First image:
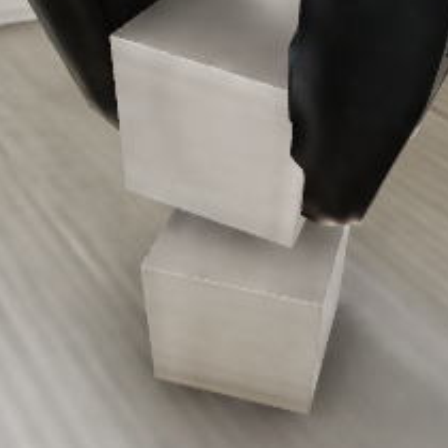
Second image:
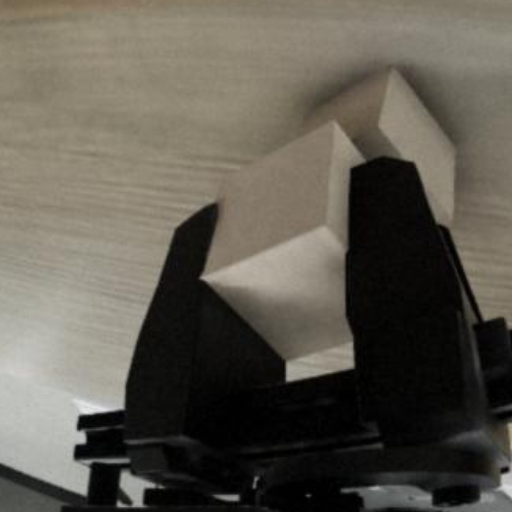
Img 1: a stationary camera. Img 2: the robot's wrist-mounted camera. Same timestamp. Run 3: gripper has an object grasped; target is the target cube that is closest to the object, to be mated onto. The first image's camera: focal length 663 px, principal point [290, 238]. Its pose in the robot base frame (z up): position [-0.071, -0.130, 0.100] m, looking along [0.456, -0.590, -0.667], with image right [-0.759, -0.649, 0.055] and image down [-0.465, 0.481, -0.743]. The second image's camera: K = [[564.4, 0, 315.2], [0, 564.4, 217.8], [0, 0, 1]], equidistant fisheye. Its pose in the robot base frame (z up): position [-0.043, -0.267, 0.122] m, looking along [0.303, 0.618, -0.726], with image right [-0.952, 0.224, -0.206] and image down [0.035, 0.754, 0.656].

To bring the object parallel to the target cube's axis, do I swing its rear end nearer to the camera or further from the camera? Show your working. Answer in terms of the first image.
Leading end at [242, 163]
20 mm back along its center line: [249, 64]
If it were straight, that would be at [243, 55]
The difference has a component of 8.1 px nearer to the camera
At about 3.14 px/mm, that's 8.1 / 3.14 = 2.6 mm
Its rear end leans asin(2.6 / 20) = 7° that way, so its leading end points further from the camera
Answer: further
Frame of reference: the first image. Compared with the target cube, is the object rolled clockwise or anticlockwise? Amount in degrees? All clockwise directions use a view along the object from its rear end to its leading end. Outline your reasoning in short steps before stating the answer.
Across its leading end, its midline runs from [166, 138] to [320, 190]
Matched to the target cube, that would run from [163, 143] to [323, 184]
So it's rolled about 6° clockwise
Answer: clockwise, 6 deg
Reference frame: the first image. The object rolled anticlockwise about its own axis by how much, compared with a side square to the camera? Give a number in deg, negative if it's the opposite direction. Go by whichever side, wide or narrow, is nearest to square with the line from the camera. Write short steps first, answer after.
Across its leading end, its midline runs from [166, 138] to [320, 190]
Square to the camera, that would run from [158, 156] to [324, 170]
So it's rolled about 20° clockwise
Answer: -20
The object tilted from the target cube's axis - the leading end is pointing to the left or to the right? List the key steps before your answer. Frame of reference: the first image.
Leading end at [242, 163]
20 mm back along its center line: [249, 64]
If it were straight, that would be at [243, 55]
The difference has a component of 6.5 px to the right
At about 6.71 px/mm, that's 6.5 / 6.71 = 1.0 mm
Its rear end leans asin(1.0 / 20) = 3° that way, so its leading end points to the left
Answer: left
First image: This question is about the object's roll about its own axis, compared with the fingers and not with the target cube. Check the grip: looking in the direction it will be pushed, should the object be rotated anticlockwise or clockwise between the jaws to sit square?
It should be rotated clockwise between the jaws.
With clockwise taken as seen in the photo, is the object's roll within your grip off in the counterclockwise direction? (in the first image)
Yes
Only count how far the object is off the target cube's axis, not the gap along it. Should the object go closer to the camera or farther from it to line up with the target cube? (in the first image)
Closer
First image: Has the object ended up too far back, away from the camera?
Yes
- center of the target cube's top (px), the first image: [255, 225]
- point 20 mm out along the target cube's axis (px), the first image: [258, 120]
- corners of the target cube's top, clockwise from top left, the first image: [201, 161], [355, 190], [323, 306], [138, 265]
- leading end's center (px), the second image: [314, 196]
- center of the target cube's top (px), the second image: [363, 202]
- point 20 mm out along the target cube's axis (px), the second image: [348, 268]
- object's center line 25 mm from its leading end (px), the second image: [304, 290]
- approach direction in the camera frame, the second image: [0.21, -0.66, 0.73]
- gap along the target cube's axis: 4.9 mm
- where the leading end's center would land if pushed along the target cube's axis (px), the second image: [319, 182]
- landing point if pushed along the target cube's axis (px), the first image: [242, 186]
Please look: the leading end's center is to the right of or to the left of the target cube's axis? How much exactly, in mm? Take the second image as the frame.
left, 10.4 mm
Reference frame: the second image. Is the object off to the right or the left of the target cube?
It's off to the left.
